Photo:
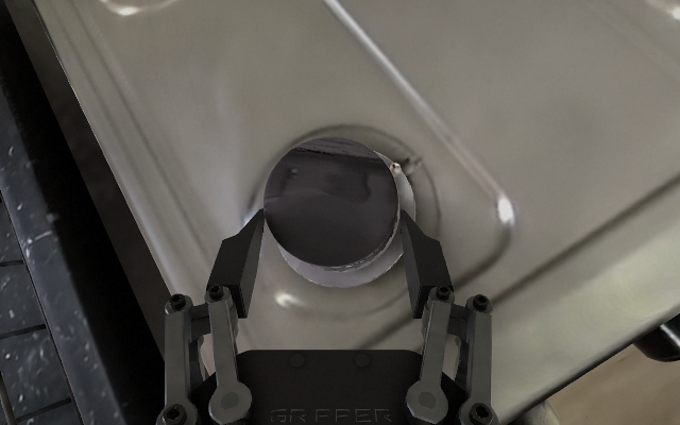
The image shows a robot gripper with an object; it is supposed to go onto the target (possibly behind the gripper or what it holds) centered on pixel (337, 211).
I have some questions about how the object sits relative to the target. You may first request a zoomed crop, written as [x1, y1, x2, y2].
[220, 100, 460, 340]
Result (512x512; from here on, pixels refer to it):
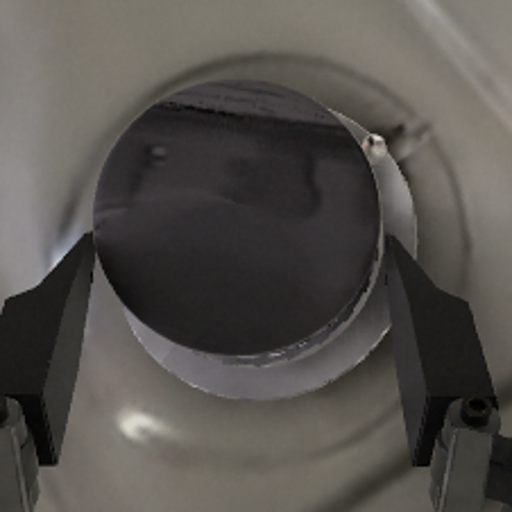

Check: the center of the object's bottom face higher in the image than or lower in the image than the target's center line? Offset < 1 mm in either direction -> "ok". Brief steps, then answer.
Leading end at (237, 213), target at (251, 236)
Gap along the axis ≈ 10.9 mm
Pushed straight on, it lands at (248, 223)
Its miss has a component of 13.7 px up in the image
Scale that way ≈ 3.8 px/mm
Offset = 13.7 / 3.8 = 3.6 mm
So: Higher

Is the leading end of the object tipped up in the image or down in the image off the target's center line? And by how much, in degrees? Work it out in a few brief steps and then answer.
Leading end at (237, 213)
10 mm back along its center line: (237, 198)
If it were straight, that would be at (226, 203)
The difference has a component of 5.1 px up in the image
At about 4.15 px/mm, that's 5.1 / 4.15 = 1.2 mm
Its tail end leans asin(1.2 / 10) = 7° that way, so its leading end points down in the image
So: 7° down

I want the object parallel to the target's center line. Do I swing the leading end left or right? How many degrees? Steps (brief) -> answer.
Leading end at (237, 213)
10 mm back along its center line: (237, 198)
If it were straight, that would be at (226, 203)
The difference has a component of 10.5 px right
At about 4.14 px/mm, that's 10.5 / 4.14 = 2.5 mm
Its tail end leans asin(2.5 / 10) = 14° that way, so its leading end points left
So: 14° right
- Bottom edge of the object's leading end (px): (236, 357)
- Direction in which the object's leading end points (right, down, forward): [-0.01, 0.32, 0.95]
